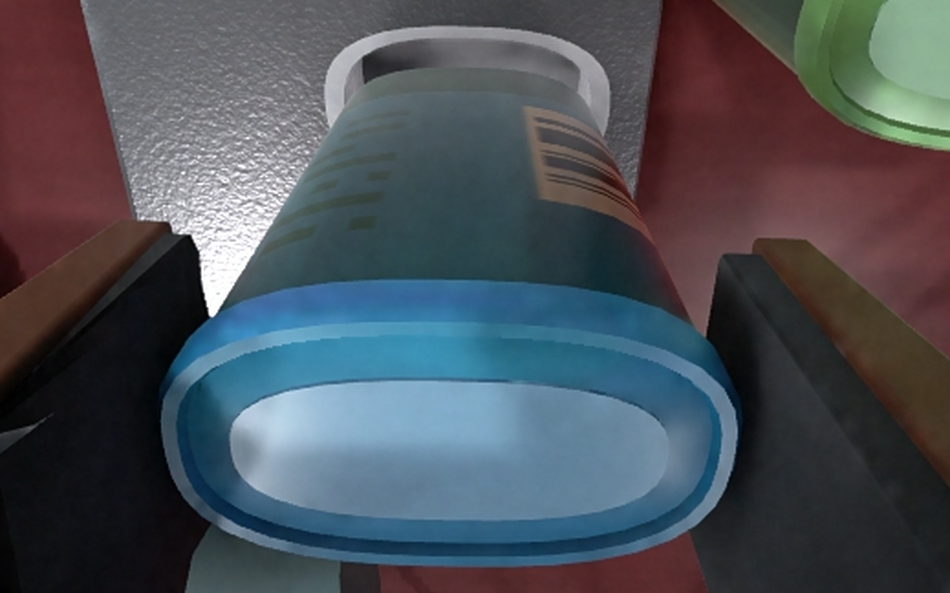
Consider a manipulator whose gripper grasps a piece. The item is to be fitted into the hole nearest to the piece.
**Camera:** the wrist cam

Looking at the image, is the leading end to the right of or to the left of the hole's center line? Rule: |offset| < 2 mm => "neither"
neither
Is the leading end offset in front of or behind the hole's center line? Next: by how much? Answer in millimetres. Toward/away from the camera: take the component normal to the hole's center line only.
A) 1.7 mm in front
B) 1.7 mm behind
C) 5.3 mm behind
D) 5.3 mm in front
B
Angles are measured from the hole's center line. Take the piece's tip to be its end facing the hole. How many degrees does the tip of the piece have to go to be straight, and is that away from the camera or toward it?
5°, toward the camera
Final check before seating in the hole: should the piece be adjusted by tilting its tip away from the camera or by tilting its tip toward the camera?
It should be adjusted by tilting its tip 5° toward the camera.
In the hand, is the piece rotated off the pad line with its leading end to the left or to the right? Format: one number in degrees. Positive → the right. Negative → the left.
-1
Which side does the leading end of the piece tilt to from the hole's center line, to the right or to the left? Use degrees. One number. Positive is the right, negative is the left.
-1
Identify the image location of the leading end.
[467, 136]
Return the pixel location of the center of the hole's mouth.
[467, 107]
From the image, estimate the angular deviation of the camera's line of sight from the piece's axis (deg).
16
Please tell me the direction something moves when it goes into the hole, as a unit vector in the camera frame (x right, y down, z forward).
[0.03, -0.53, 0.85]
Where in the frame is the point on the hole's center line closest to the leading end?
[465, 125]
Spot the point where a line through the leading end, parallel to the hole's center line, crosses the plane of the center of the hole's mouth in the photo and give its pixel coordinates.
[469, 118]
